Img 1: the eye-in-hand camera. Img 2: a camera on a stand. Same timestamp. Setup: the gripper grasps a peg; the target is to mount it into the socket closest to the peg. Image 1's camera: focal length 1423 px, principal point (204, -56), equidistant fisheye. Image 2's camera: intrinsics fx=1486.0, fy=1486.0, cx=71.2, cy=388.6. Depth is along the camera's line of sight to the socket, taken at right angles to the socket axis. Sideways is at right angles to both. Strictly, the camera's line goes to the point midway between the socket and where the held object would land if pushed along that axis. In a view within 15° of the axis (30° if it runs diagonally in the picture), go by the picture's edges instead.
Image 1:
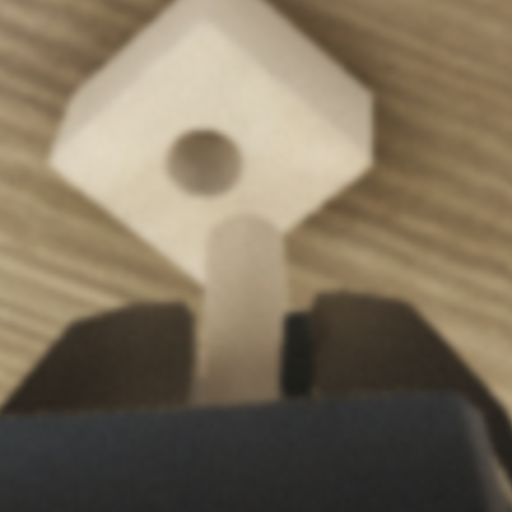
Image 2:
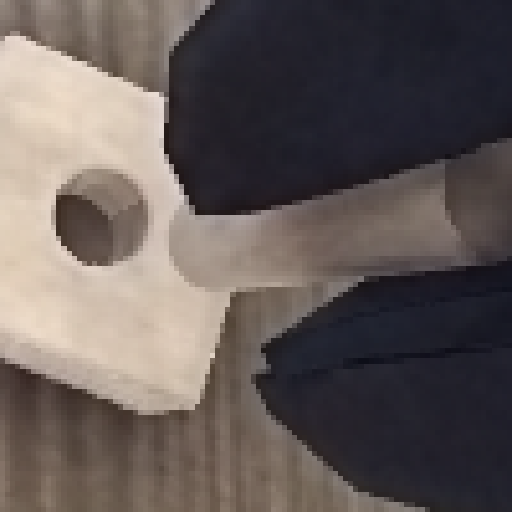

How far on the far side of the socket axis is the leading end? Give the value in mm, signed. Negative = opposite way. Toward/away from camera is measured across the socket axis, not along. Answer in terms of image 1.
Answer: -3.0

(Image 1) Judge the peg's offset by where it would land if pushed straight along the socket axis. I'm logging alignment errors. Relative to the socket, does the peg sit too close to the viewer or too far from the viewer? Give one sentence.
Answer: It sits too close to the viewer.

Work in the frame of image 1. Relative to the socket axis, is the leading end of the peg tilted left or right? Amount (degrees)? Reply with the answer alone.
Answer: left, 5°

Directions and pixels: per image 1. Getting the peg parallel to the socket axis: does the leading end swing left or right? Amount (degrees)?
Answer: right, 5°

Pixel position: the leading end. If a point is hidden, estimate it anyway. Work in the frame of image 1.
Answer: (244, 242)

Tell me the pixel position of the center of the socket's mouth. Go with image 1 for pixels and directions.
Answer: (204, 165)

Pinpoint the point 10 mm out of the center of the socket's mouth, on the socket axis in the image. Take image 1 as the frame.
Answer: (195, 209)

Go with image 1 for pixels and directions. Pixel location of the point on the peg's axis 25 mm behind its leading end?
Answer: (247, 387)

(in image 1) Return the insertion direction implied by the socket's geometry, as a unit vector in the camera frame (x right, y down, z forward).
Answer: [0.10, -0.40, 0.91]

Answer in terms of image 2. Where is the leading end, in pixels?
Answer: (212, 240)

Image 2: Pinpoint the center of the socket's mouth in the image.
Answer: (103, 216)

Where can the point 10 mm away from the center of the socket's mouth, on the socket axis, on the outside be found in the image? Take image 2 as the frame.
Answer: (131, 199)

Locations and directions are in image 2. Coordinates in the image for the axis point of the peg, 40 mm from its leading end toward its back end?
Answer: (453, 198)

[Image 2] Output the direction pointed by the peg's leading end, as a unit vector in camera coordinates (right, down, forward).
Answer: [-0.28, -0.03, 0.96]

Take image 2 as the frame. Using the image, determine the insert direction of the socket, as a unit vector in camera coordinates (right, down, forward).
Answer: [-0.24, 0.05, 0.97]

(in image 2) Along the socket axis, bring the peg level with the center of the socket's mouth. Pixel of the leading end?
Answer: (148, 269)

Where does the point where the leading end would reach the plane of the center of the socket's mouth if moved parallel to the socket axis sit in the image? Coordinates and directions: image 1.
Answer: (256, 153)
